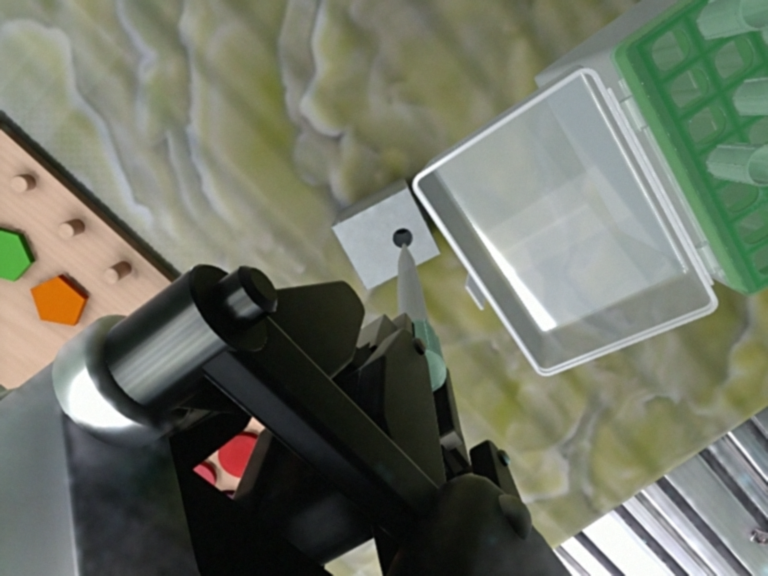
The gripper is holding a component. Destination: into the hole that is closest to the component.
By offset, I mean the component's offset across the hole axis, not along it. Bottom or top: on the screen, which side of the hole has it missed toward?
bottom
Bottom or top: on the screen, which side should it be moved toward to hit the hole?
top
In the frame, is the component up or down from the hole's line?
It's down from the line in the frame.
